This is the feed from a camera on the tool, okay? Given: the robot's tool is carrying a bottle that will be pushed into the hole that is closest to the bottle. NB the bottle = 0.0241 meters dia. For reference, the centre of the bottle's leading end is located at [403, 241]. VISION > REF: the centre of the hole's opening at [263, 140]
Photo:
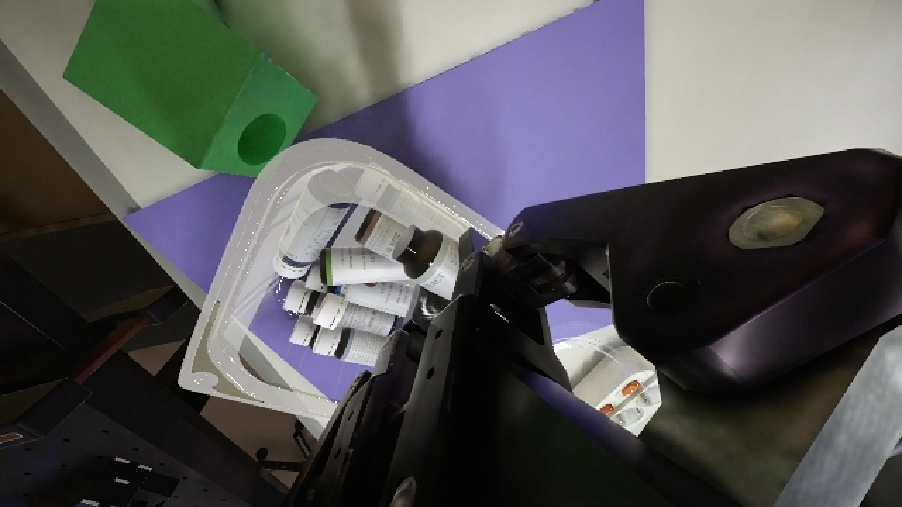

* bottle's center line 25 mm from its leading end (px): [450, 270]
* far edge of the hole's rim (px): [278, 151]
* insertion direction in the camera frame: [-0.81, -0.58, -0.09]
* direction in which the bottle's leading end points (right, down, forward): [-0.76, -0.49, -0.42]
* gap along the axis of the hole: 73.8 mm
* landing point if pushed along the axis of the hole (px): [242, 128]
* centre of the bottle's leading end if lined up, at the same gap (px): [406, 241]

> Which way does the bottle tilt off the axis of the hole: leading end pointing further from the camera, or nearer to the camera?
nearer

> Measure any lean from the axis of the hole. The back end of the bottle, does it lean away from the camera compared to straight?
Yes

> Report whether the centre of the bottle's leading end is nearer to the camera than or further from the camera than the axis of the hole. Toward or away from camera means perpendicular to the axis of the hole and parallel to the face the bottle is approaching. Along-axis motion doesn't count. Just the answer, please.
nearer

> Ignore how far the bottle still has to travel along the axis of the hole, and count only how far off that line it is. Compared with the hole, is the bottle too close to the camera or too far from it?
Too close
